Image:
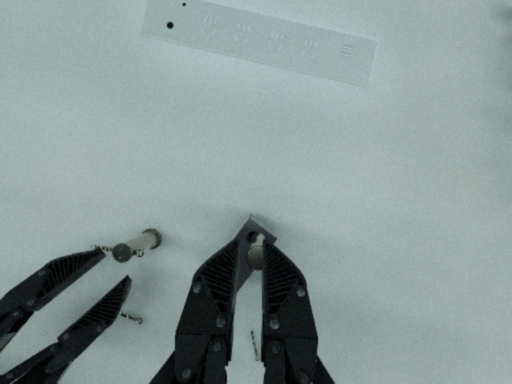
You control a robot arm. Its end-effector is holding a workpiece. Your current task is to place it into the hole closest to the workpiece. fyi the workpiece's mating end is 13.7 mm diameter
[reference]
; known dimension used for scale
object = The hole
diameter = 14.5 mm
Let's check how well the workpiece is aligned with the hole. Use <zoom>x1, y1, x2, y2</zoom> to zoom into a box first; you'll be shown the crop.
<zoom>190, 190, 290, 290</zoom>
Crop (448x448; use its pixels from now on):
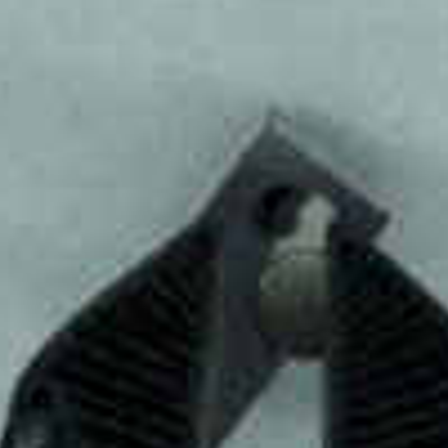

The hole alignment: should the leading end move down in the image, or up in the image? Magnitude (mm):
down, 2 mm

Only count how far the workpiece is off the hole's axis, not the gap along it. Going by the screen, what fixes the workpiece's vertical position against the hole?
Bring it lower
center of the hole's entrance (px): (285, 216)
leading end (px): (305, 219)
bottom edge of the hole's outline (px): (285, 246)
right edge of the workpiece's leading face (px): (336, 219)
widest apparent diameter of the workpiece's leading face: 62 px
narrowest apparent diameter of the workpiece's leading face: 61 px
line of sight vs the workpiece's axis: 12 degrees
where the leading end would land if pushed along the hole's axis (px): (305, 206)
